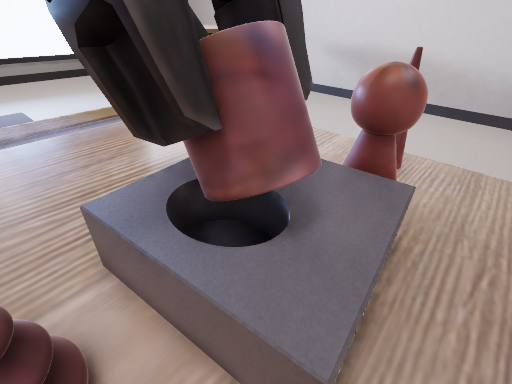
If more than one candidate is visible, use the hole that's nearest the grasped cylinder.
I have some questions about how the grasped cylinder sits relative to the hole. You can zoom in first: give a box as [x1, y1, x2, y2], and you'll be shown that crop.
[110, 10, 420, 320]
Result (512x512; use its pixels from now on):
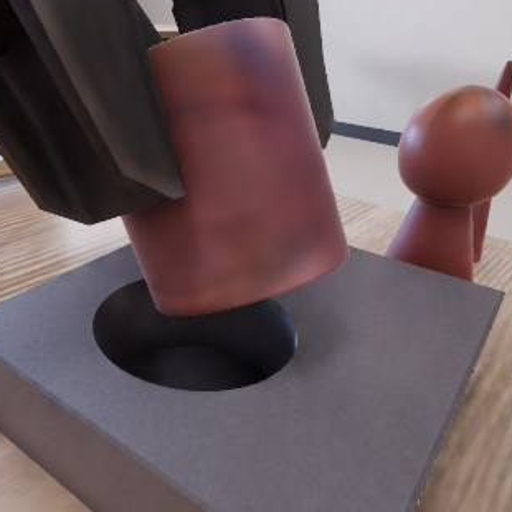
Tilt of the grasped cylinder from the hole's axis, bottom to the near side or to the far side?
Near side
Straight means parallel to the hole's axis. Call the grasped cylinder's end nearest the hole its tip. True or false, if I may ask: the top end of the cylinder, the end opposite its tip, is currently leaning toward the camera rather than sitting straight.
False
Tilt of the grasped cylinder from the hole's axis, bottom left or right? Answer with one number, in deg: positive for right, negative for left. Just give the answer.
18
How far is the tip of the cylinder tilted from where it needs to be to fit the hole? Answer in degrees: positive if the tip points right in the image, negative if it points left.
+18°
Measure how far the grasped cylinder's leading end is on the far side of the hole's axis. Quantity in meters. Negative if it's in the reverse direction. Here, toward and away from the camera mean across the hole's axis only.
-0.003
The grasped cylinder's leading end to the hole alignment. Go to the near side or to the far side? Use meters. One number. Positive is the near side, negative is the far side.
-0.003
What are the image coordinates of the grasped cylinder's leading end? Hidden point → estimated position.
(249, 281)
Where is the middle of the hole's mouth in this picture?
(194, 321)
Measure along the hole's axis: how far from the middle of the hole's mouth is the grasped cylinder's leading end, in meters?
0.012 m
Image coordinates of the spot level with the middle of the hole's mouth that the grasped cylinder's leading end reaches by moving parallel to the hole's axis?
(247, 329)
